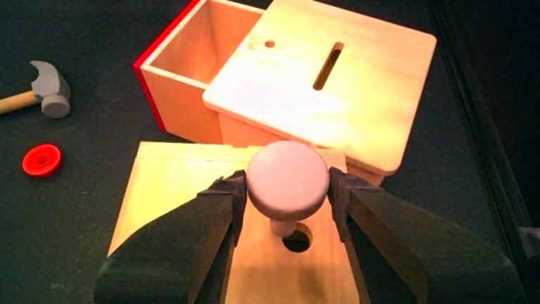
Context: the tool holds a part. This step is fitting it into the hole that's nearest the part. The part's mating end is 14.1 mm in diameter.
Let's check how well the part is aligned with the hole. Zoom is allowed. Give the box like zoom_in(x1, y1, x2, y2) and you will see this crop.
zoom_in(240, 160, 350, 270)
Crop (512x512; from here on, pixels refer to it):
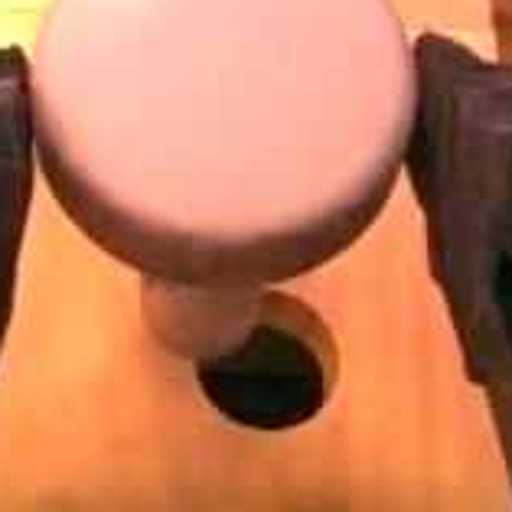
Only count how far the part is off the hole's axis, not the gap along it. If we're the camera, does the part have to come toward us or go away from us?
toward us
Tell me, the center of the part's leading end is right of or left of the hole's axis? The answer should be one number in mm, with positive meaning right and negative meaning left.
-8.7
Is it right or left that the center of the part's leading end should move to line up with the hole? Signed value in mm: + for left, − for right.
-8.7
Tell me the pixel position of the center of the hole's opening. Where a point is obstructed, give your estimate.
(267, 358)
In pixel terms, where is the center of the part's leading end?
(199, 303)
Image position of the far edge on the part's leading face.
(210, 249)
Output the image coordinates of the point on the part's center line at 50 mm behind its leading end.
(221, 93)
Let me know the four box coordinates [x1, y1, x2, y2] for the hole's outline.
[194, 289, 339, 430]
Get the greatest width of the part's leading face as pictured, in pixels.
120 px
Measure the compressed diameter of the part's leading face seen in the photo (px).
113 px
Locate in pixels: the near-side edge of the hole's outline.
(254, 429)
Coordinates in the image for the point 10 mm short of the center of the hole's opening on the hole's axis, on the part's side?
(274, 327)
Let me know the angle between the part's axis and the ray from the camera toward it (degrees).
22°
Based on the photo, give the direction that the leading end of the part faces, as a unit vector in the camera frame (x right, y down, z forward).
[-0.01, 0.55, 0.83]
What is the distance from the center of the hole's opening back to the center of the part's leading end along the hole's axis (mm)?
0.9 mm
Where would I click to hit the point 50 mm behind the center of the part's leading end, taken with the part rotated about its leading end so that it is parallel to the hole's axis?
(227, 100)
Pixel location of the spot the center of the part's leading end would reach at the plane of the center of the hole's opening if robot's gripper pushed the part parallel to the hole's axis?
(198, 306)
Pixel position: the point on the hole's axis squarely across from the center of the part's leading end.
(267, 355)
